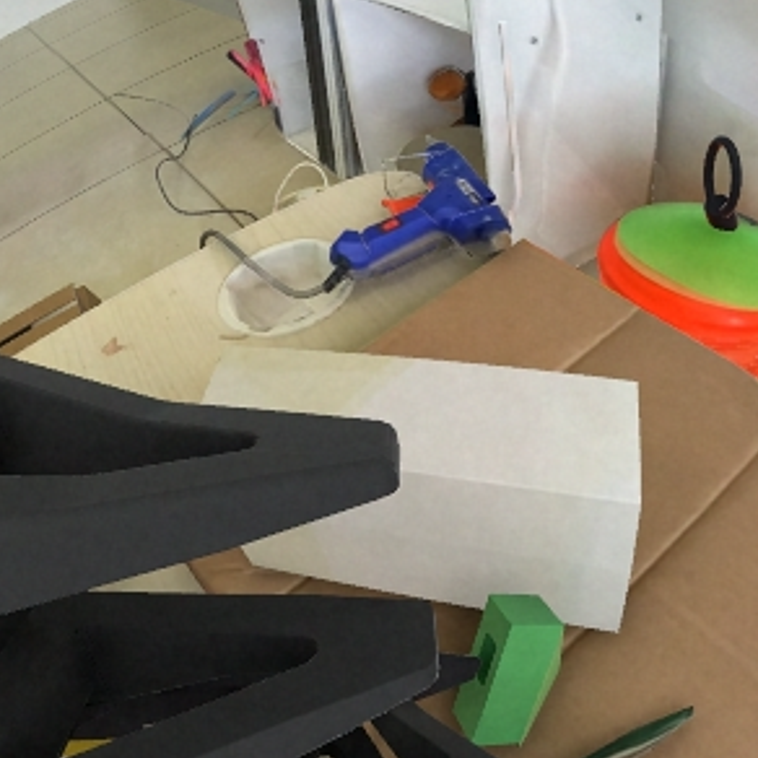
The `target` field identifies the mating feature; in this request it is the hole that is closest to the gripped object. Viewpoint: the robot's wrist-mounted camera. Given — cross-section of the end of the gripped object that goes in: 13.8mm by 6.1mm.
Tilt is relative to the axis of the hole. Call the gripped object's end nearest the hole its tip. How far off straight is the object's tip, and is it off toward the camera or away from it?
3°, away from the camera
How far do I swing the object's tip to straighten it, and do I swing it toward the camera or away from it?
3°, toward the camera
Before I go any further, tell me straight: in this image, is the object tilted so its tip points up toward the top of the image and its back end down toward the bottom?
Yes
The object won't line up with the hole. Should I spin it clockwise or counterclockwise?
Spin it 11° counterclockwise.
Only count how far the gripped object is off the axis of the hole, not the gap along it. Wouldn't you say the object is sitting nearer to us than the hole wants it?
Yes
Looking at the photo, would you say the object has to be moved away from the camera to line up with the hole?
Yes
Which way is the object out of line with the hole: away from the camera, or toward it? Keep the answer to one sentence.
It is out of line toward the camera.
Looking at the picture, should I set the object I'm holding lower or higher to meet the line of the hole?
higher
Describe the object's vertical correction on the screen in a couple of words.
Move it up
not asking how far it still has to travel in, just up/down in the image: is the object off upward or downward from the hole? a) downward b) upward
a
